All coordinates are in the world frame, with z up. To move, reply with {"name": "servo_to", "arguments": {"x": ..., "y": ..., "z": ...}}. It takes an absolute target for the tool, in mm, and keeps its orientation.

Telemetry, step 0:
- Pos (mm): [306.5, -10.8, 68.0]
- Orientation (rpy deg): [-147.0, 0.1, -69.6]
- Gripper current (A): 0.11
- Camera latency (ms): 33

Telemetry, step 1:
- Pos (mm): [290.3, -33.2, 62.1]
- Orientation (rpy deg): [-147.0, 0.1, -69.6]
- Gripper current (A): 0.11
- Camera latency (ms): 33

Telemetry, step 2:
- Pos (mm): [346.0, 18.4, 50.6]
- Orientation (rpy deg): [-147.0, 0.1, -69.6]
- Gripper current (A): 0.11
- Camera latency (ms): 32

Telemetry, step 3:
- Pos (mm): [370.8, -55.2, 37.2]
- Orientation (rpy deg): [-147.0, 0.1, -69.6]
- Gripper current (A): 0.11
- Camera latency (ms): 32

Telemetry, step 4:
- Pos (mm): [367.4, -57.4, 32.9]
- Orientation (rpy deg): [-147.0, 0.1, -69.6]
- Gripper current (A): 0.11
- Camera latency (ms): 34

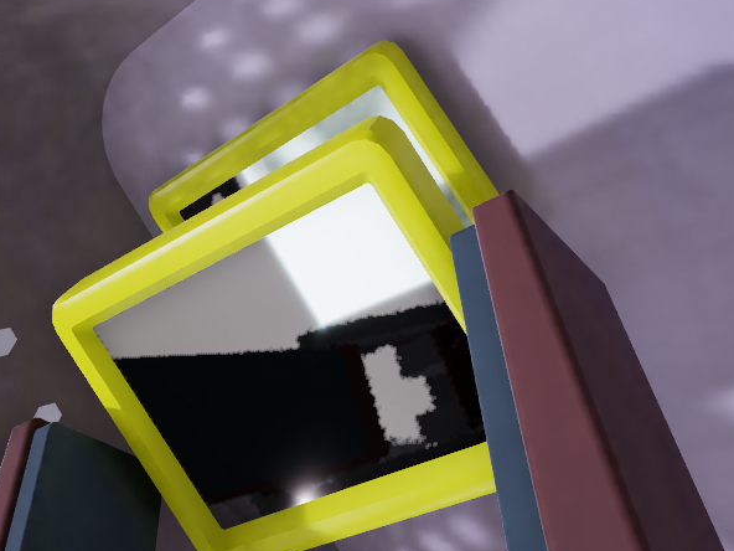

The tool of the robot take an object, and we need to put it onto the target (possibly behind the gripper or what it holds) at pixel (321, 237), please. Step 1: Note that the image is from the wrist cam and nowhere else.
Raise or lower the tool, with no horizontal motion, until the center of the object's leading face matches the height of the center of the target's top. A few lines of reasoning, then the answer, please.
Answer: Now at [367.4, -57.4, 32.9]
Move by [0.0, 0.0, -28.0]
x: 367.4 + 0.0 = 367.4
y: -57.4 + 0.0 = -57.4
z: 32.9 - 28.0 = 4.9
=> {"name": "servo_to", "arguments": {"x": 367.4, "y": -57.4, "z": 4.9}}
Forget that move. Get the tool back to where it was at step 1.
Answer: {"name": "servo_to", "arguments": {"x": 290.3, "y": -33.2, "z": 62.1}}
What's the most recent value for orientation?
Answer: [-147.0, 0.1, -69.6]
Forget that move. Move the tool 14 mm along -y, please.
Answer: {"name": "servo_to", "arguments": {"x": 367.4, "y": -71.4, "z": 32.9}}
